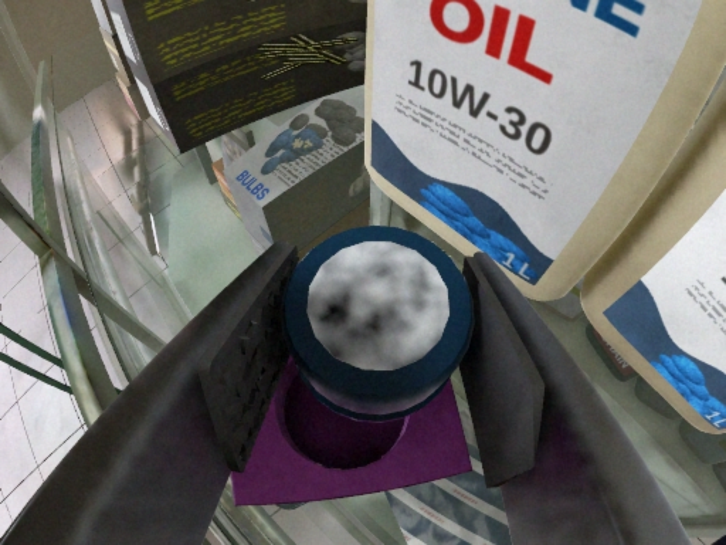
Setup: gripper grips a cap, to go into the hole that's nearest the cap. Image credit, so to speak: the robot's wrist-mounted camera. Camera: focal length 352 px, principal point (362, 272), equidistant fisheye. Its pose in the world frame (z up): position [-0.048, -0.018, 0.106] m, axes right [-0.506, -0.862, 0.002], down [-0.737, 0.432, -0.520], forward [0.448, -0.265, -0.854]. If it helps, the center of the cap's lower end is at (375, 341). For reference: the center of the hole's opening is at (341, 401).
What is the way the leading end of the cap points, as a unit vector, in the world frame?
[0.02, -0.02, -1.00]

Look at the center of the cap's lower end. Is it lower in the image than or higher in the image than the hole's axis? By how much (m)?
Higher, 0.0108 m

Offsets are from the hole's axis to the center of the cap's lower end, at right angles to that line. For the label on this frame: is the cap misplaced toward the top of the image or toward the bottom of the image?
Top

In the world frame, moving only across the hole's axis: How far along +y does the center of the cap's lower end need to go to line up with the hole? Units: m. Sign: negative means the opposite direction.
+0.0140

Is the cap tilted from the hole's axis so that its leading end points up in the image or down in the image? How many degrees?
Up, 1.5 degrees
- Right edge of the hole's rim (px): (411, 401)
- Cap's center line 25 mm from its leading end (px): (378, 300)
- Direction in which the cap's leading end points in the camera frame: [0.01, 0.50, 0.87]

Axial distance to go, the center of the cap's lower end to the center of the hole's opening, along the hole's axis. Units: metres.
Hard to tell when looking along the axis: about 0.0240 to 0.0360 m. A side view would help.
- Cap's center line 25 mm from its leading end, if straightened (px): (379, 297)
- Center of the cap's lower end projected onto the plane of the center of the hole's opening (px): (372, 369)
